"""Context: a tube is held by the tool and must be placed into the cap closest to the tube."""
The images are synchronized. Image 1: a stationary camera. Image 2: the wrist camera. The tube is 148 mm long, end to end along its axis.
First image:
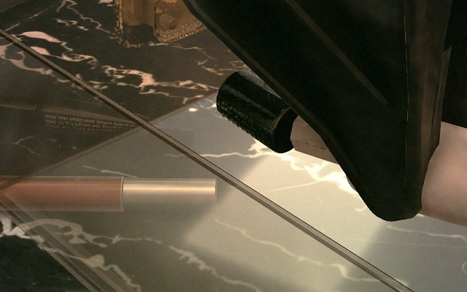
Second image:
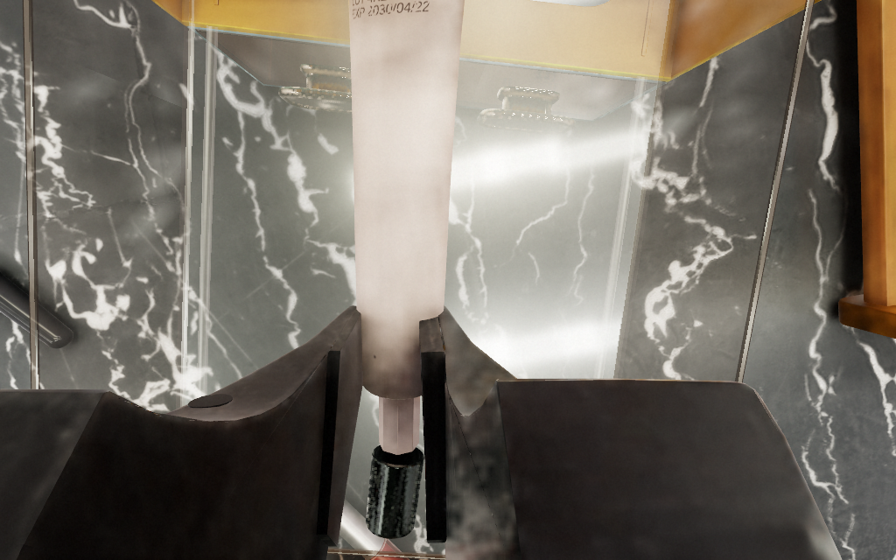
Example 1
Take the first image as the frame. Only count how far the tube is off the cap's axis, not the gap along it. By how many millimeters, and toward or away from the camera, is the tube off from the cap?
1 mm toward the camera.
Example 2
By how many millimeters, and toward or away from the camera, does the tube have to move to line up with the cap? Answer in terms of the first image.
1 mm away from the camera.
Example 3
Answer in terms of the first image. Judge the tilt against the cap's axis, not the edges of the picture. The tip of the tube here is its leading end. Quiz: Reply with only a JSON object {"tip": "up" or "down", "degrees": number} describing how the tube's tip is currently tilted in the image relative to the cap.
{"tip": "down", "degrees": 12}
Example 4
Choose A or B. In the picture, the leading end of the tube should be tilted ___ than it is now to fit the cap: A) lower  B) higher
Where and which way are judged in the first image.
B
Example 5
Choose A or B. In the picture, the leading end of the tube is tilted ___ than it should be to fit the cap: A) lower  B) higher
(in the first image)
A
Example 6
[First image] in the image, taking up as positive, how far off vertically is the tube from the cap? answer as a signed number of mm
+1 mm
